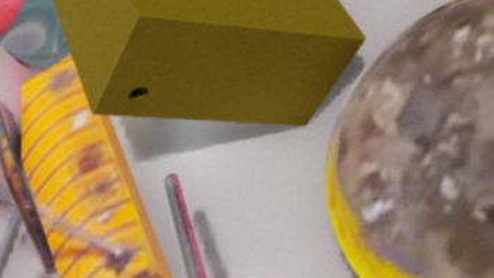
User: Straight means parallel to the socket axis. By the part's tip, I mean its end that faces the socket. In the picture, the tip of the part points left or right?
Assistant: right
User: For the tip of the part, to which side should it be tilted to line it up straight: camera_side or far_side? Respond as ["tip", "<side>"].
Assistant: ["tip", "camera_side"]
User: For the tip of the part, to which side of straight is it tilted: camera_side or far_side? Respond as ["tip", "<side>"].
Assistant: ["tip", "far_side"]
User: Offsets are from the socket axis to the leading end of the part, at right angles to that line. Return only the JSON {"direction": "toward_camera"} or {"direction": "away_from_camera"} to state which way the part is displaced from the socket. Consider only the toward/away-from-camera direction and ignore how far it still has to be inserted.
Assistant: {"direction": "away_from_camera"}
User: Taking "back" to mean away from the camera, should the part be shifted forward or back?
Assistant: forward
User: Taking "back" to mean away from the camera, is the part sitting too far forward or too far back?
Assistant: too far back
